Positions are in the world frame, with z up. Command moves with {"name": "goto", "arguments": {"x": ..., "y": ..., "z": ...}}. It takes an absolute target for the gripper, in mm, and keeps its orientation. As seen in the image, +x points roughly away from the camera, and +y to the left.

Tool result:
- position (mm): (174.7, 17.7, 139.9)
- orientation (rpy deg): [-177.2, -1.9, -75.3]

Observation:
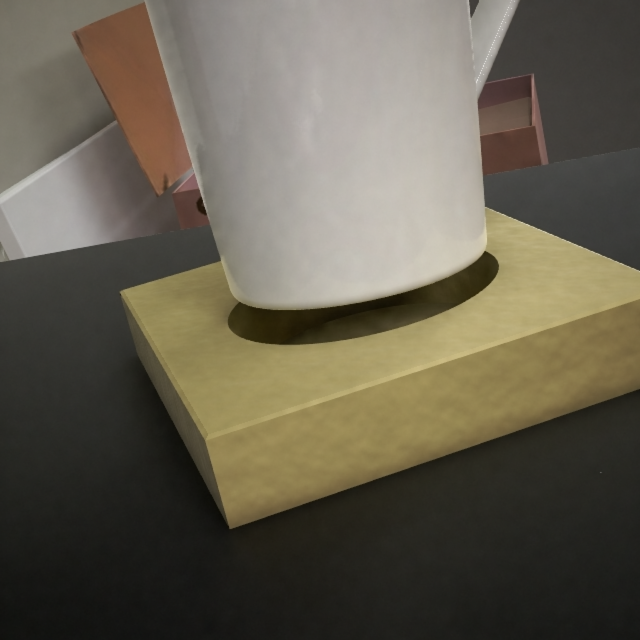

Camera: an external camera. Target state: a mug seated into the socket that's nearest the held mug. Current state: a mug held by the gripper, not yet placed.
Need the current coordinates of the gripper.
(174.7, 17.7, 139.9)
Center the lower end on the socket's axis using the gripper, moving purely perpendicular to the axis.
{"name": "goto", "arguments": {"x": 173.7, "y": 18.2, "z": 139.9}}
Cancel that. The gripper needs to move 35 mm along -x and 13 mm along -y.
{"name": "goto", "arguments": {"x": 139.7, "y": 4.7, "z": 139.9}}
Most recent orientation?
[-177.2, -1.9, -75.3]
